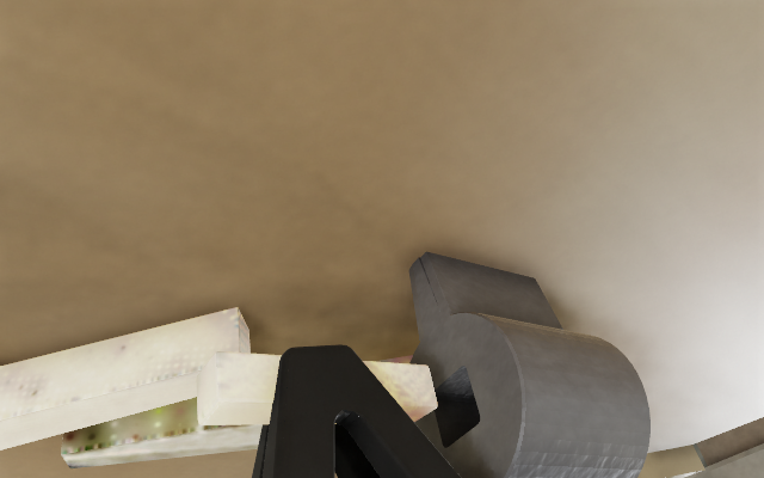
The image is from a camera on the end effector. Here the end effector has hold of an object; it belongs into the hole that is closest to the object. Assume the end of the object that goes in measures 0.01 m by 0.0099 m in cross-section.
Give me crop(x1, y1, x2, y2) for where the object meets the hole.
crop(350, 318, 510, 478)
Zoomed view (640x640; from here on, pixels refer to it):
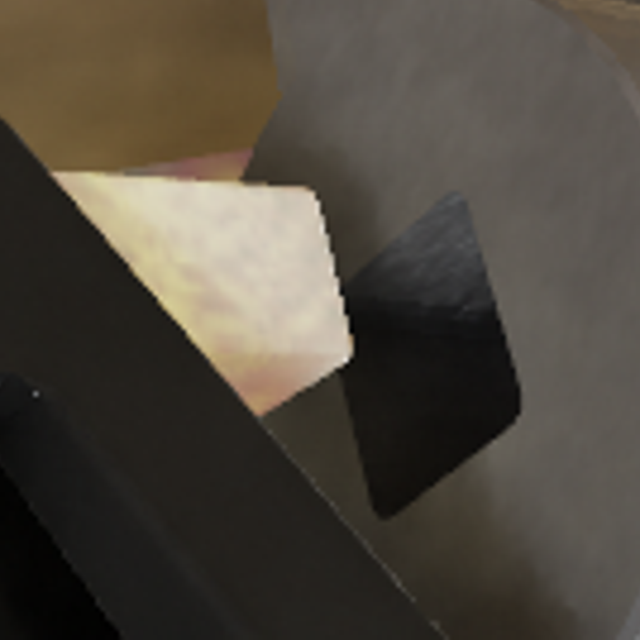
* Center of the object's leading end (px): (298, 303)
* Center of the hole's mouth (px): (419, 355)
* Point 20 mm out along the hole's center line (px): (106, 324)
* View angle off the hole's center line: 51 degrees
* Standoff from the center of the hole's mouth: 7.0 mm
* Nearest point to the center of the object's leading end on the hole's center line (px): (314, 345)
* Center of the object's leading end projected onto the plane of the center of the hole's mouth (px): (402, 314)
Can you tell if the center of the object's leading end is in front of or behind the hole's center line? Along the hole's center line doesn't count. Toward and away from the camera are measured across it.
Behind
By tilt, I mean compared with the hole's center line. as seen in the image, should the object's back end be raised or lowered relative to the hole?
it should be raised.
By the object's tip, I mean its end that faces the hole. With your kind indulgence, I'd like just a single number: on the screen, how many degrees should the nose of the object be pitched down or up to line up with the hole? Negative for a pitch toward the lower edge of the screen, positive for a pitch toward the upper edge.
-4°
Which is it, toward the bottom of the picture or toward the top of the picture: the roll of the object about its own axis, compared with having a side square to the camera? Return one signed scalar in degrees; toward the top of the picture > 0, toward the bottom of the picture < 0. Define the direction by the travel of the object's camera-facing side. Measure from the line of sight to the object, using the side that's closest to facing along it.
+24
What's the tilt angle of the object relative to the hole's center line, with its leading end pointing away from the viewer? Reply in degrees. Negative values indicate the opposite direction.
-2
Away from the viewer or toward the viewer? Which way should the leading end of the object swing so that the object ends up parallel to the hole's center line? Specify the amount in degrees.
Away, 2 degrees
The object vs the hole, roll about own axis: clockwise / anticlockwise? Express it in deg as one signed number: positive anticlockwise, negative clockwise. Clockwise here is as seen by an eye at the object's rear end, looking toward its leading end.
-4
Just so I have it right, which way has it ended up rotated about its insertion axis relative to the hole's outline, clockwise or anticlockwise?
Clockwise
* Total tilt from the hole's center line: 4 degrees
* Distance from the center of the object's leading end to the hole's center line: 2.7 mm
